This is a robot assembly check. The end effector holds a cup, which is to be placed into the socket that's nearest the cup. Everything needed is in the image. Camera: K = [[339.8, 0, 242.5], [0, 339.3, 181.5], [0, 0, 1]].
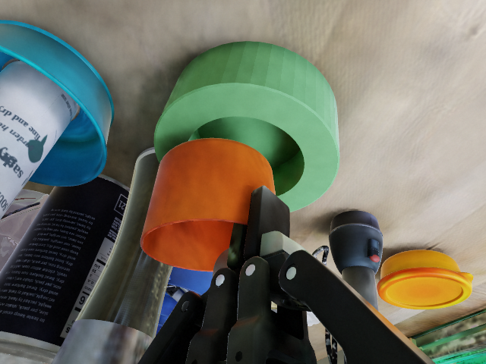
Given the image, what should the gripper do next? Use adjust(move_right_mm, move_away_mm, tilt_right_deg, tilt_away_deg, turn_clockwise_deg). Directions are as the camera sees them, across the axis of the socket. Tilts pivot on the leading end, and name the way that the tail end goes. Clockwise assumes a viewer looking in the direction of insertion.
adjust(15.4, -4.3, -9, -7, 0)
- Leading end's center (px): [216, 169]
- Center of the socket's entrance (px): [244, 163]
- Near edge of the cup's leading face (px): [223, 136]
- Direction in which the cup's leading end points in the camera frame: [0.01, -0.85, 0.53]
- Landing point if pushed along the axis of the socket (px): [218, 162]
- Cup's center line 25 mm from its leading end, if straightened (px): [207, 202]
